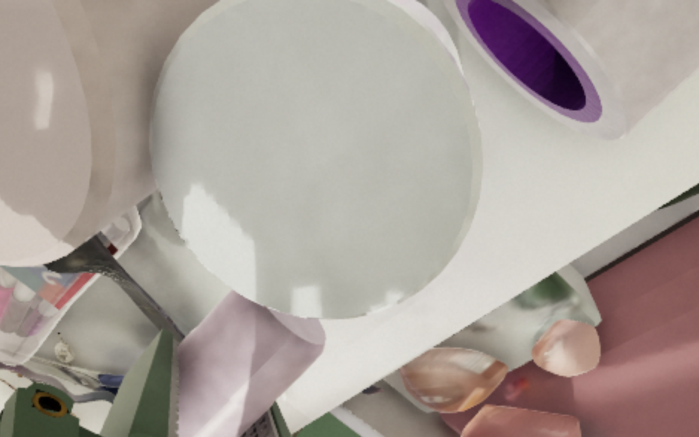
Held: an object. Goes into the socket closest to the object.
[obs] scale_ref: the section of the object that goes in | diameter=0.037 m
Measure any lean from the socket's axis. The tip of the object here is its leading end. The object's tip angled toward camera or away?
away
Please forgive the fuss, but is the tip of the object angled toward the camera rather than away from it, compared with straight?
No
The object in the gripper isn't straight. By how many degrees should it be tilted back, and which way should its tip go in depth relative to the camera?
6°, tip toward the camera
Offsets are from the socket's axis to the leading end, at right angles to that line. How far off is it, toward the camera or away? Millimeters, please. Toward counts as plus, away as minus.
-2.0 mm
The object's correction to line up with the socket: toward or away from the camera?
Toward
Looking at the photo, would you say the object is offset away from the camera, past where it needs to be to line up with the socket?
Yes
